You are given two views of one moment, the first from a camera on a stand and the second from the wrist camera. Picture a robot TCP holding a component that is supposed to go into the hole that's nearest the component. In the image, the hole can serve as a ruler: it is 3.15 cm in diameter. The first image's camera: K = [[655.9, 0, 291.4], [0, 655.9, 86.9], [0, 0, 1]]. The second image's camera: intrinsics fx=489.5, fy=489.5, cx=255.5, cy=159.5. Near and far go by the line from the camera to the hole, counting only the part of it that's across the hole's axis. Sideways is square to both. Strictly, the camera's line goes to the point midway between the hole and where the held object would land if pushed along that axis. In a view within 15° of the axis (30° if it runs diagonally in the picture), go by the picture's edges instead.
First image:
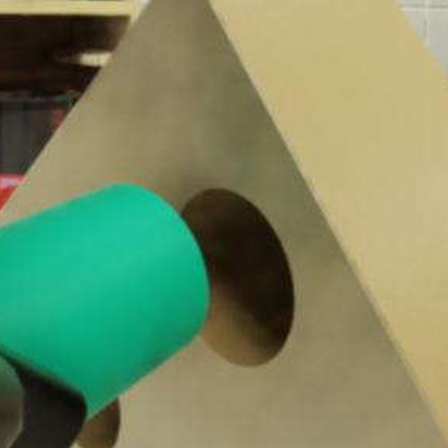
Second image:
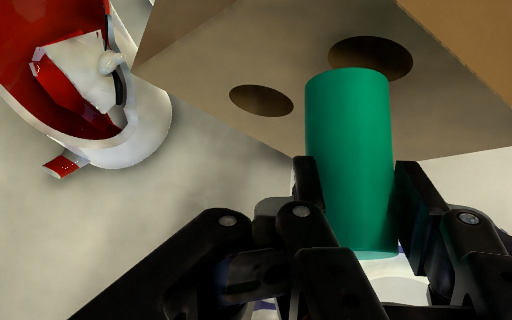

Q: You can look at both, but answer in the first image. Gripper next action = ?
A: Swing the component's back end 10° toward the top of the picture and 7° to the far side, pivoting on its leading end. Move the component 6.4 mm toward the bottom of the picture and 4.3 mm to the near side. Then push it straight in.
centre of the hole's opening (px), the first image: [227, 276]
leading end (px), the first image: [140, 267]
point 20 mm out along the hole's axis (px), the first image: [131, 313]
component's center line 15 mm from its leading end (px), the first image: [68, 308]
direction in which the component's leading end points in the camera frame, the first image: [0.52, -0.18, 0.84]
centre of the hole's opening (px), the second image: [369, 61]
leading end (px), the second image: [345, 85]
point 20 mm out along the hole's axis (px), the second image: [361, 107]
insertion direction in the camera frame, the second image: [0.21, -0.92, 0.34]
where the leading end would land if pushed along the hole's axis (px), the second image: [351, 54]
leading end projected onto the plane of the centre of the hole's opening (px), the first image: [202, 246]
